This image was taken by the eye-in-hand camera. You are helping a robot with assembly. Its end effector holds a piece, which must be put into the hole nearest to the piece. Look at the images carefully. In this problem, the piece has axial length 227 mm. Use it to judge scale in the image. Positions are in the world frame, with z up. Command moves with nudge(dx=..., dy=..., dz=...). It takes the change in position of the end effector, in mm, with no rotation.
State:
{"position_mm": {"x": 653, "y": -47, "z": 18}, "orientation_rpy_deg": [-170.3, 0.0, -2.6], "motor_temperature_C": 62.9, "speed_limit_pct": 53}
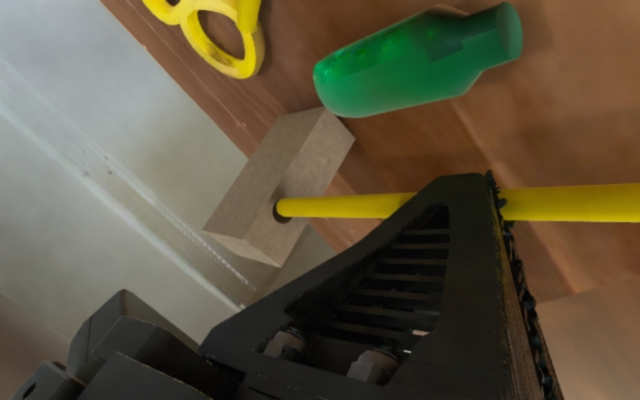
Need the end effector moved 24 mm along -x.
nudge(dx=-24, dy=0, dz=0)
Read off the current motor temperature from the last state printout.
62.9 C
